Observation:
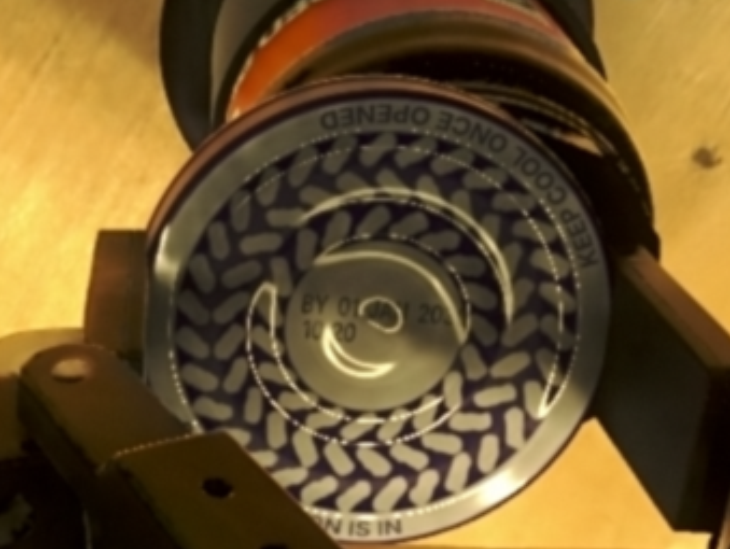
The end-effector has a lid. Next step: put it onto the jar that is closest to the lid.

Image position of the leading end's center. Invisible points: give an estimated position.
x=363, y=308
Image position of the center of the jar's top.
x=454, y=305
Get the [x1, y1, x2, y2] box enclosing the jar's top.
[255, 118, 661, 467]
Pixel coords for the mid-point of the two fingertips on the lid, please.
x=354, y=285
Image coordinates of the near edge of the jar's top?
x=414, y=121
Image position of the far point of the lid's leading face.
x=417, y=511
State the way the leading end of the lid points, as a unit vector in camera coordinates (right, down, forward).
[0.00, -0.25, 0.97]
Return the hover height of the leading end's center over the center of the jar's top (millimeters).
7.3 mm
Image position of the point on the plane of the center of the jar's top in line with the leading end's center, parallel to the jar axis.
x=359, y=284
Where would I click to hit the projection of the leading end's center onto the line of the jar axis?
x=461, y=330
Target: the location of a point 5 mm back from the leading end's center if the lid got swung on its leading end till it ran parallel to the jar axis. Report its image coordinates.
x=366, y=325
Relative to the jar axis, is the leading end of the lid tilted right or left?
left
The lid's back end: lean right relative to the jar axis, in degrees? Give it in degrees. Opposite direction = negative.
+8
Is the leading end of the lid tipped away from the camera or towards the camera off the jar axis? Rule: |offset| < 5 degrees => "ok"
away
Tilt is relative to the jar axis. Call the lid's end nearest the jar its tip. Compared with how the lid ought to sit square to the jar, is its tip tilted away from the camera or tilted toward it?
Away from the camera
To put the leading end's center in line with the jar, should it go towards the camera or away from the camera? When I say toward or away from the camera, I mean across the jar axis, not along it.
away
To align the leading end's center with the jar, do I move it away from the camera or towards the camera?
away
